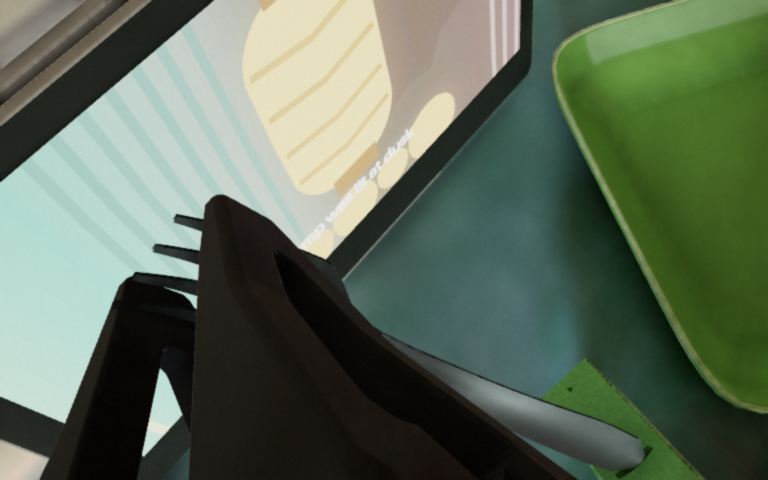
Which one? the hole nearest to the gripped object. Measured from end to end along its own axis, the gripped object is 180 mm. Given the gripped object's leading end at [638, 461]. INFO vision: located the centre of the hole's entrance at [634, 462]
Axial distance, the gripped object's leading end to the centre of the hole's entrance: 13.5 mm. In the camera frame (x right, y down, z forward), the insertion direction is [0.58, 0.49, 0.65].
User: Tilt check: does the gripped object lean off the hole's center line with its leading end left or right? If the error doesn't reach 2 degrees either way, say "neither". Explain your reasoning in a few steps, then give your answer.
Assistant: Leading end at [638, 461]
50 mm back along its center line: [554, 424]
If it were straight, that would be at [577, 411]
The difference has a component of 25.5 px left
At about 3.4 px/mm, that's 25.5 / 3.4 = 7.5 mm
Its tail end leans asin(7.5 / 50) = 9° that way, so its leading end points right
Answer: right

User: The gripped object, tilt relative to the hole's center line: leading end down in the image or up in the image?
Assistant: up

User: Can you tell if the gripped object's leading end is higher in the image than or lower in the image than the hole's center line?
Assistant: lower

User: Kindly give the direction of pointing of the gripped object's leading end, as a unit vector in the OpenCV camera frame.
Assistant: [0.70, 0.40, 0.59]

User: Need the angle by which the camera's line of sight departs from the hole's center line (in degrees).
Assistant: 24

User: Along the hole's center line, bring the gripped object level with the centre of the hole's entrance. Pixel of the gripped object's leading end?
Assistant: [652, 472]
